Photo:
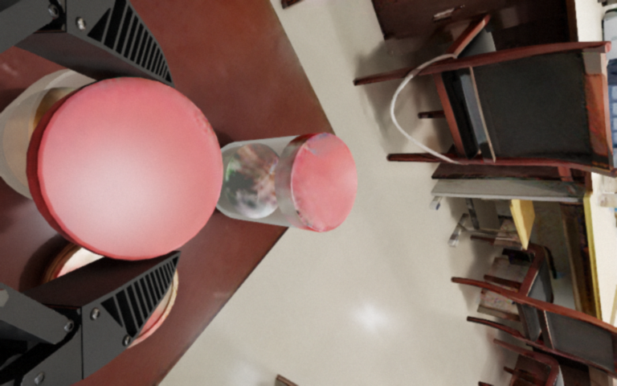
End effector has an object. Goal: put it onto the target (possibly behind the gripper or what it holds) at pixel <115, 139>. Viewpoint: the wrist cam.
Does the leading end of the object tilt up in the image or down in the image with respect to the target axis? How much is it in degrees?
Up, 0.6°
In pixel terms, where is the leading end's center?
[130, 169]
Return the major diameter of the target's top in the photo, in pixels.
157 px
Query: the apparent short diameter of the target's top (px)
140 px
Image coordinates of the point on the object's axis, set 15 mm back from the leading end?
[145, 169]
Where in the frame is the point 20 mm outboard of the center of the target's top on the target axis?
[132, 136]
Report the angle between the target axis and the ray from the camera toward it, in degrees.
18.5°
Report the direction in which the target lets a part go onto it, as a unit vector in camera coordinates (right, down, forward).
[-0.70, -0.04, 0.71]
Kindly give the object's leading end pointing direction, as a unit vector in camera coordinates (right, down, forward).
[-0.72, -0.05, 0.69]
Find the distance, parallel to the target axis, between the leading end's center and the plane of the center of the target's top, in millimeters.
16.0 mm
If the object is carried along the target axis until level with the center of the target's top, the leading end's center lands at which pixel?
[117, 169]
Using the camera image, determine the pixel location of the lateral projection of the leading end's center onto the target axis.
[128, 136]
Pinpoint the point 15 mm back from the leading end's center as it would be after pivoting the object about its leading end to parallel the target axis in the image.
[144, 169]
